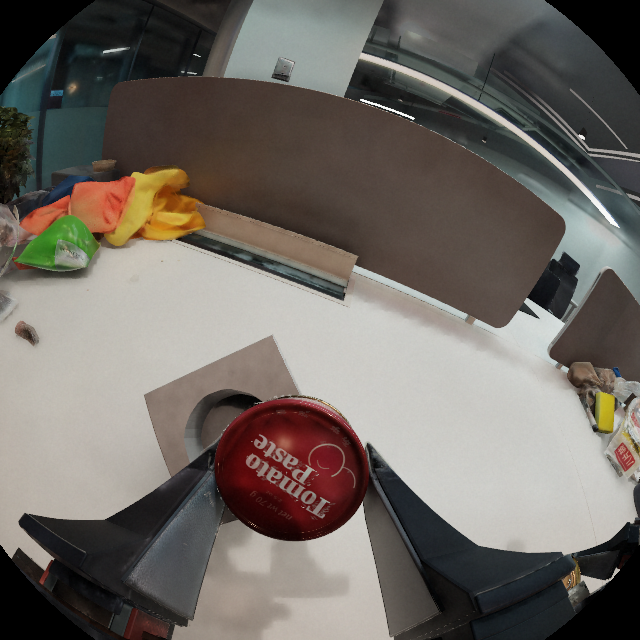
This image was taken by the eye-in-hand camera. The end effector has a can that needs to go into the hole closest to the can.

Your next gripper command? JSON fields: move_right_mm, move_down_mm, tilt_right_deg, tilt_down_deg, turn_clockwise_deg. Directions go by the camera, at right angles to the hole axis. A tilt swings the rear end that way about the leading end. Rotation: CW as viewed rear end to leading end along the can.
{"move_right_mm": -36.8, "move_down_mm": -2.3, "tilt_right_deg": 0, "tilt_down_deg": -6, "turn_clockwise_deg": 0}
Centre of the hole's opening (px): (231, 441)
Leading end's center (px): (298, 452)
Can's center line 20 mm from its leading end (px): (294, 463)
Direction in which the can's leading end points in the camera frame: [0.00, 0.27, 0.96]
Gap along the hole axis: 14.5 mm
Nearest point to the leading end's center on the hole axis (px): (222, 442)
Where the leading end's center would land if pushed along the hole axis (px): (300, 449)
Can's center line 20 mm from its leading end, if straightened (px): (294, 457)
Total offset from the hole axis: 36.8 mm
